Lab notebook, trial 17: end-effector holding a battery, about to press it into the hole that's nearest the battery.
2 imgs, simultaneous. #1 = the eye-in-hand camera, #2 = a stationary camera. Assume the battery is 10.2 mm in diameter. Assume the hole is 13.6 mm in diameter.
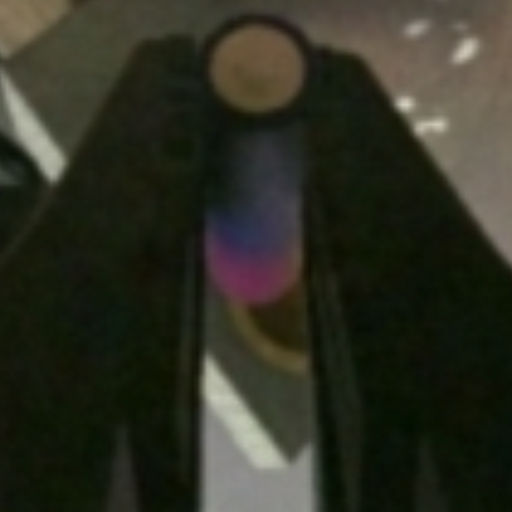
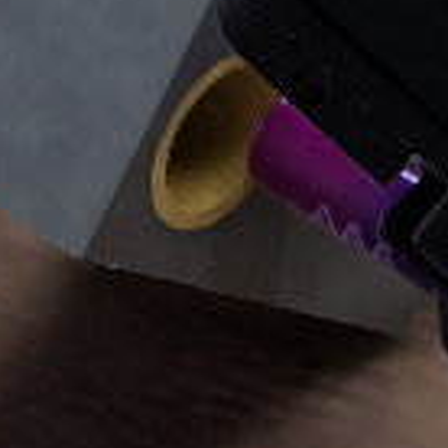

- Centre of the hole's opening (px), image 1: (304, 283)
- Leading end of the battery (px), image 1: (254, 255)
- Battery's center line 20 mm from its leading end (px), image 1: (255, 183)
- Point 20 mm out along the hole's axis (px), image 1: (333, 251)
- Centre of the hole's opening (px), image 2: (222, 139)
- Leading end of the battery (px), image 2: (279, 126)
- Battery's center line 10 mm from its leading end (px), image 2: (373, 186)
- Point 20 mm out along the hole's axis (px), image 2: (397, 247)
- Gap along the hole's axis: 1 mm
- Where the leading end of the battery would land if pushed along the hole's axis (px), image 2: (270, 121)
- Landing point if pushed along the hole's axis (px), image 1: (253, 256)
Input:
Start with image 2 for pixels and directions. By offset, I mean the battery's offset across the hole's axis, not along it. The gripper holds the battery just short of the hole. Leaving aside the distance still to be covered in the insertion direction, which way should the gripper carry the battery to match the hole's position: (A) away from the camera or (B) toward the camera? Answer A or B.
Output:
B
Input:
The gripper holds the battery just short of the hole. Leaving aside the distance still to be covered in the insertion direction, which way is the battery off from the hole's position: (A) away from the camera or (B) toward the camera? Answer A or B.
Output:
A
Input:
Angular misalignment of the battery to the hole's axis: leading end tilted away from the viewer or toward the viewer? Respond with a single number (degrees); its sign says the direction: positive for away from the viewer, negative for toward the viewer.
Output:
-11
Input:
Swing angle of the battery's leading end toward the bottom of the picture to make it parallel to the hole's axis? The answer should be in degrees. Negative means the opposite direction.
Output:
1
